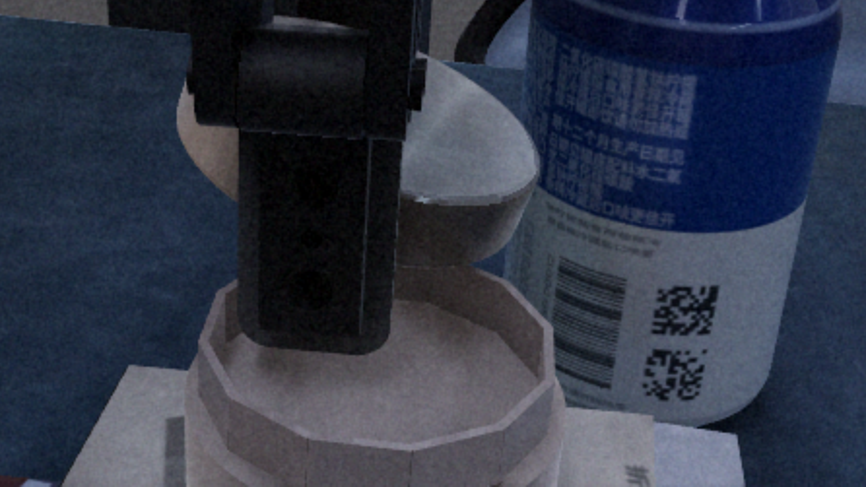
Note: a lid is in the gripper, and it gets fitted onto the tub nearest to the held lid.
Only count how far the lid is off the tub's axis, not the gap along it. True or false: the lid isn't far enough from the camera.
False

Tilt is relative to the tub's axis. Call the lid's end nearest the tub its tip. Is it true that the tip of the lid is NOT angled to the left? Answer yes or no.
no

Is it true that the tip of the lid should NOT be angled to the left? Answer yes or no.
yes

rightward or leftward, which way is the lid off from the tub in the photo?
leftward
